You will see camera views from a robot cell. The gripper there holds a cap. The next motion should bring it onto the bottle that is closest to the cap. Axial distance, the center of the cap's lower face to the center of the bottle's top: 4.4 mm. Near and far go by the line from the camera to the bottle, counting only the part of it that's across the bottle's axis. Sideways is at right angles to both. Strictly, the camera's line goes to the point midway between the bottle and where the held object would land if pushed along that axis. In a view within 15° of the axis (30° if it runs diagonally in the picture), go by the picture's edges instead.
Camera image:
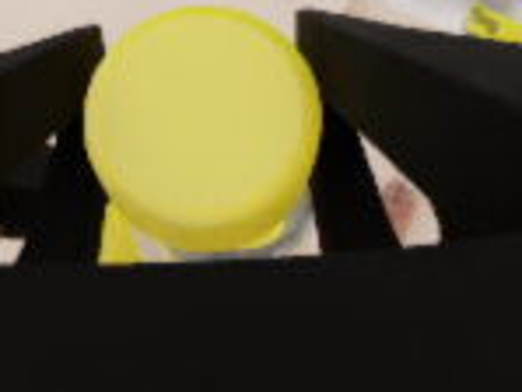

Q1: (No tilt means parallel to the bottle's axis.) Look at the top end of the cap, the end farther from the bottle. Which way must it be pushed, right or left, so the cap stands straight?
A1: Right
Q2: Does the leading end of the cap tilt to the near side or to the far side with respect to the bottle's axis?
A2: Far side
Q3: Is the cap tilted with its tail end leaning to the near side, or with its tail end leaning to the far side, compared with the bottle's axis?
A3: Near side
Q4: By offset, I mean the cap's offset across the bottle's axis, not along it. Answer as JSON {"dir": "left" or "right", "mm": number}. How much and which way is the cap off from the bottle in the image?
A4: {"dir": "left", "mm": 6.2}
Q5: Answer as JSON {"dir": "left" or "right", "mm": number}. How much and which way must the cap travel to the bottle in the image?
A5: {"dir": "right", "mm": 6.2}
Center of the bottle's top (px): [238, 178]
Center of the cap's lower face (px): [206, 147]
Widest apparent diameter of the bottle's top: 166 px
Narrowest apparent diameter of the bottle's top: 155 px
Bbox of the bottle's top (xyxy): [155, 104, 317, 260]
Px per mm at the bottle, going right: 6.6
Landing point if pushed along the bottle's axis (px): [202, 158]
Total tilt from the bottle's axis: 11°
